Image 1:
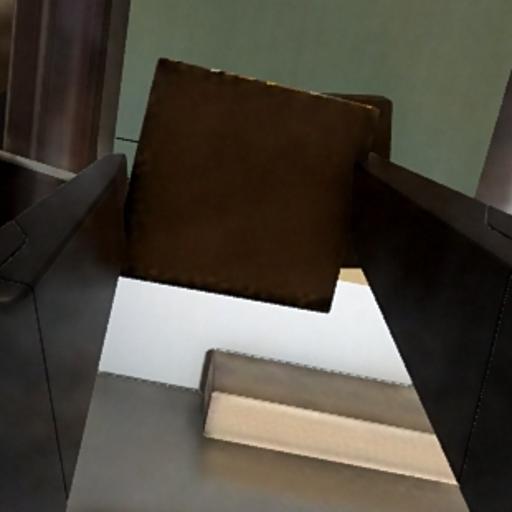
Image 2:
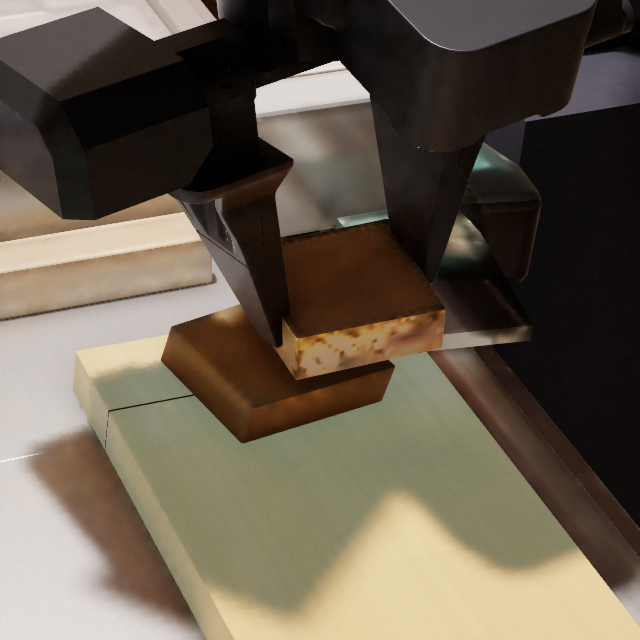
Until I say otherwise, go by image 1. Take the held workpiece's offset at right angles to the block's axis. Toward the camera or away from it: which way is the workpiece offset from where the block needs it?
Toward
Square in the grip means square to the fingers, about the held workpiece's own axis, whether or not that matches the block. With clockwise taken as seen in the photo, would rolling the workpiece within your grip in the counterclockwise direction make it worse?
No
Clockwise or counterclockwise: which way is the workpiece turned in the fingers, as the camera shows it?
clockwise
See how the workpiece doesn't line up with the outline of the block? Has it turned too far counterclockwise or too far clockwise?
clockwise
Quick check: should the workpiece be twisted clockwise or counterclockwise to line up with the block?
counterclockwise
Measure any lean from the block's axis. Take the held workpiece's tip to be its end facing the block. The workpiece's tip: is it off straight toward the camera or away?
Toward, by 2°.
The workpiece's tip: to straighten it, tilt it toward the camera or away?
Away, by 2°.
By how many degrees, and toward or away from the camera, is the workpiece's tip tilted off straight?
2 degrees, toward the camera.
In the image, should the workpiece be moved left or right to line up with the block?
Right
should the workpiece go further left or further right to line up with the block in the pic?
further right
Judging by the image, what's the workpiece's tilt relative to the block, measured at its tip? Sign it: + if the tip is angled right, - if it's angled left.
-4°
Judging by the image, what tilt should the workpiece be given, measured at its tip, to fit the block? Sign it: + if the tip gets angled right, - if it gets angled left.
4°
